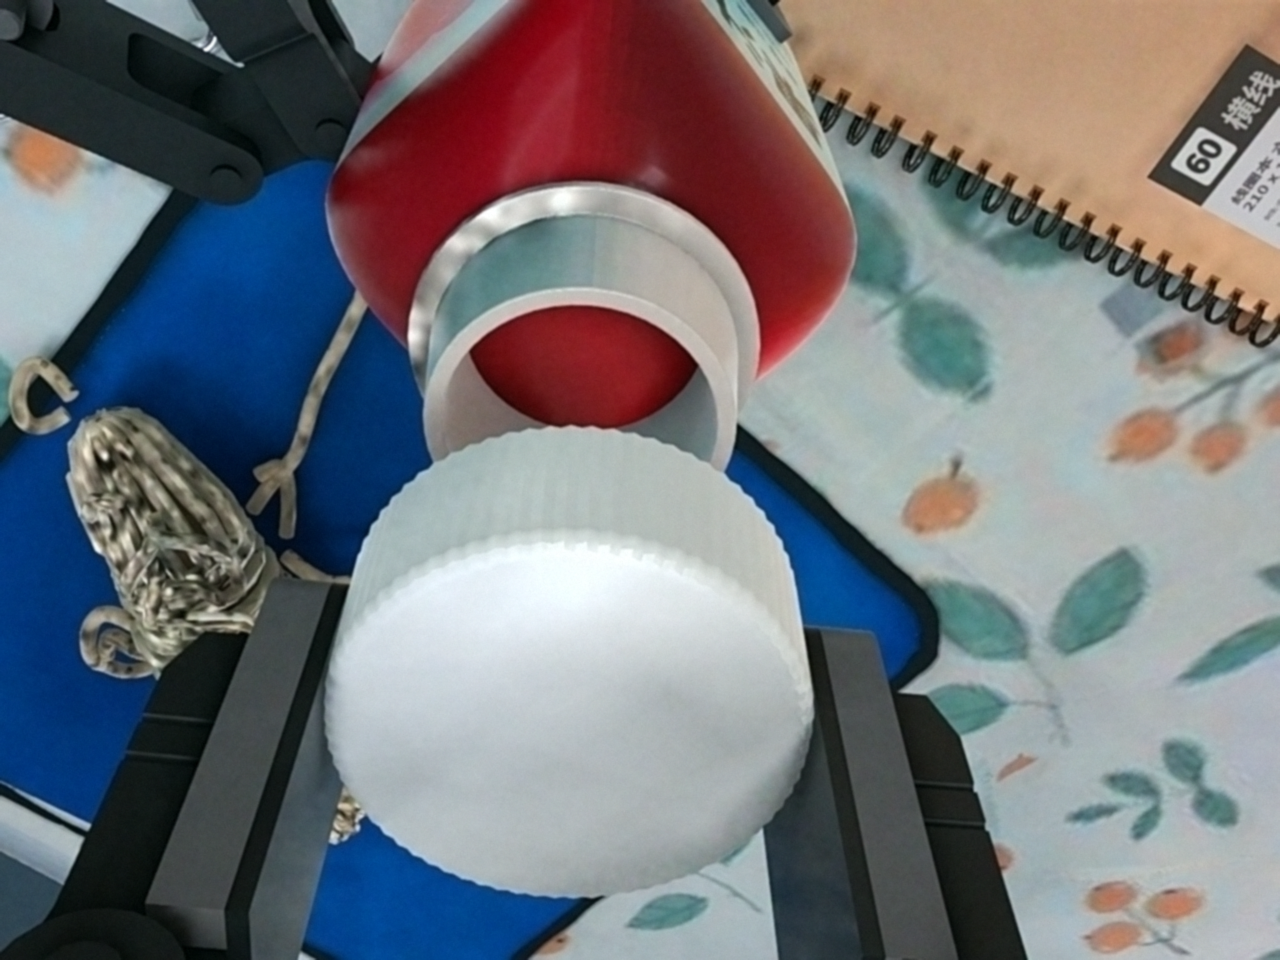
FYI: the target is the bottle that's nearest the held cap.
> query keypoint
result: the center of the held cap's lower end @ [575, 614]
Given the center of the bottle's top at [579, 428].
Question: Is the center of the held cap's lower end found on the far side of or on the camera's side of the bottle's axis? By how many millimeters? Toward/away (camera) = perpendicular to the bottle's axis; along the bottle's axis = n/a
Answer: Far side, 4.9 mm

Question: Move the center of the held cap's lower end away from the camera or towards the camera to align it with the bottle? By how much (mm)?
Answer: Towards, 4.9 mm

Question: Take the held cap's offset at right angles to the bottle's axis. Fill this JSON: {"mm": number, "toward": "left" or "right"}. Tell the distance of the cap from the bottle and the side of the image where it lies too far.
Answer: {"mm": 0.8, "toward": "right"}

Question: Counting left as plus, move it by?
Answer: 0.8 mm

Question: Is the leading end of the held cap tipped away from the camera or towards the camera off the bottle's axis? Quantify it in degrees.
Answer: Away, 2°

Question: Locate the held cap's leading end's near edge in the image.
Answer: [588, 424]

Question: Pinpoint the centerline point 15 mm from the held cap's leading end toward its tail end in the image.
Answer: [569, 727]

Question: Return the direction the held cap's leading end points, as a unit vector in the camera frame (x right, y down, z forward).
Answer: [-0.01, -0.54, 0.84]

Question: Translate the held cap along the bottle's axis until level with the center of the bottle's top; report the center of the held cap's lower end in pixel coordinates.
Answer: [584, 467]
